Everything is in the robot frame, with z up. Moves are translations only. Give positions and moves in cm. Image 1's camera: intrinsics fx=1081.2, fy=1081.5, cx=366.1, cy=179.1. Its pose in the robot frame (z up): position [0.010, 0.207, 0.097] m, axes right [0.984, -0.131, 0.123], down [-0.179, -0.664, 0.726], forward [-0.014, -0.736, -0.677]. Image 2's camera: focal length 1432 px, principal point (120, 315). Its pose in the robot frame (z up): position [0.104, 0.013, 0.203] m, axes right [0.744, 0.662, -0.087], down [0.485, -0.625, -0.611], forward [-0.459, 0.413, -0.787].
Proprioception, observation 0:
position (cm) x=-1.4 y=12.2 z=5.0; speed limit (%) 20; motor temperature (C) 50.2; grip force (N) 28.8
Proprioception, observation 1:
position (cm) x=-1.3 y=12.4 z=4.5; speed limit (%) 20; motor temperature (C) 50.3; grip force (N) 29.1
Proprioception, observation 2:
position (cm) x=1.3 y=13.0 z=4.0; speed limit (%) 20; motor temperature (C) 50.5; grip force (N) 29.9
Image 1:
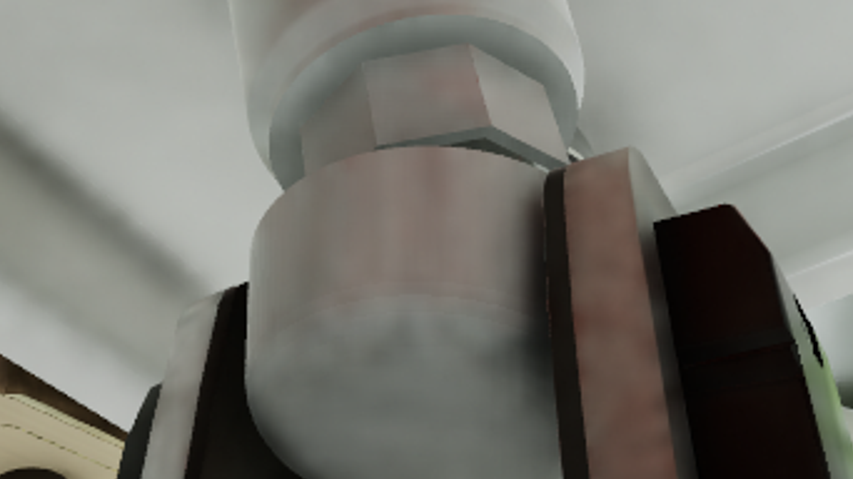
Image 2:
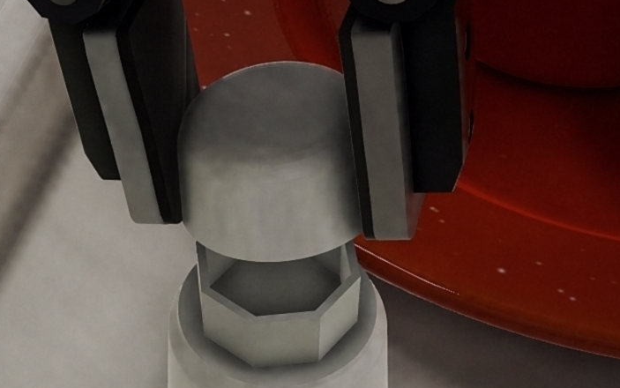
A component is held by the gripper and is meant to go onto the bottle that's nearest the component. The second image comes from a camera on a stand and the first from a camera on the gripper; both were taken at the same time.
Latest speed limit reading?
20%
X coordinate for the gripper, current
1.3 cm
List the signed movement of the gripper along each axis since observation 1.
x=2.6 y=0.6 z=-0.5
